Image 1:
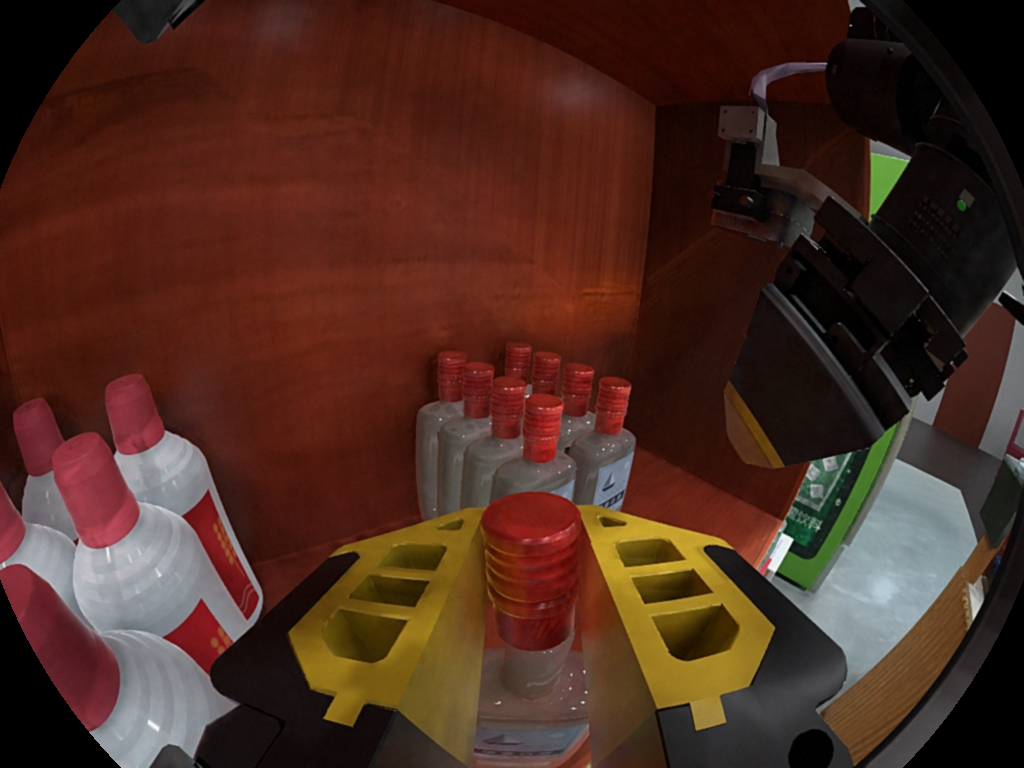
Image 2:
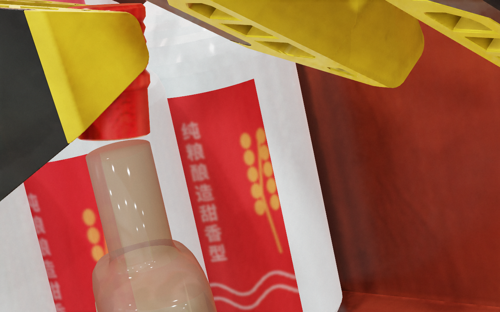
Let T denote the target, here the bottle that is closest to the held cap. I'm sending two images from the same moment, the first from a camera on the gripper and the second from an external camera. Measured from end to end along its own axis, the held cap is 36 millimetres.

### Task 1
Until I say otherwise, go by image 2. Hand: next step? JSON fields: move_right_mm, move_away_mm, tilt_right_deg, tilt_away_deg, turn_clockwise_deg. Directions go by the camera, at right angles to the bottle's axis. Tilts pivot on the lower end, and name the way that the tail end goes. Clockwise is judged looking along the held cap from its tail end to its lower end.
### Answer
{"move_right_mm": 0.4, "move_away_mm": -2.2, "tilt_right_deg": -10, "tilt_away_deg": -8, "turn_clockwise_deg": 0}
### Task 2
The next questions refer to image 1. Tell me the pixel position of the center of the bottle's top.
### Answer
(541, 630)
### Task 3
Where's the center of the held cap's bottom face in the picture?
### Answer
(534, 624)
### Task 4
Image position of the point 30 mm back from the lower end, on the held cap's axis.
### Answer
(531, 536)
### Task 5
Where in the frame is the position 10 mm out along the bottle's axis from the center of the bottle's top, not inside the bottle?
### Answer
(546, 611)
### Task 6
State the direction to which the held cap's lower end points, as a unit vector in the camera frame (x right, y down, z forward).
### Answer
[0.05, 0.98, 0.19]
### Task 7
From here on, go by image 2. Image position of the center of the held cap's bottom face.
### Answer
(113, 136)
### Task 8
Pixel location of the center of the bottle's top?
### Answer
(117, 150)
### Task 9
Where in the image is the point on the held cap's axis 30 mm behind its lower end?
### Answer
(106, 29)
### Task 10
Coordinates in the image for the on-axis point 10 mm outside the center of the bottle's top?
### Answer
(109, 116)
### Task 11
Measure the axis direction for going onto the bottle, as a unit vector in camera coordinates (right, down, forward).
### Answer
[0.20, 0.94, 0.28]
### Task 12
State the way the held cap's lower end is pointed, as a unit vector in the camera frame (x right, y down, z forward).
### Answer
[0.05, 0.99, 0.13]
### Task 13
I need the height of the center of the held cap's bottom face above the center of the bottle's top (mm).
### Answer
3.6 mm
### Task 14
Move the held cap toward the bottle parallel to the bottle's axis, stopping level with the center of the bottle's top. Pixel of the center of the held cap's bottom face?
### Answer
(116, 148)
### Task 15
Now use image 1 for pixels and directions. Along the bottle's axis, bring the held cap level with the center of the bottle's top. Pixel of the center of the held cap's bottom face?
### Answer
(533, 630)
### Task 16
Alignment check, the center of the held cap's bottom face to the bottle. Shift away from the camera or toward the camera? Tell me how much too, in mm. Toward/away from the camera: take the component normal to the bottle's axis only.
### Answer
away, 0.7 mm
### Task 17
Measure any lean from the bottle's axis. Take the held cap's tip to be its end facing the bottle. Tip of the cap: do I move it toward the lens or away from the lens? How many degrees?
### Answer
Away from the lens, 8°
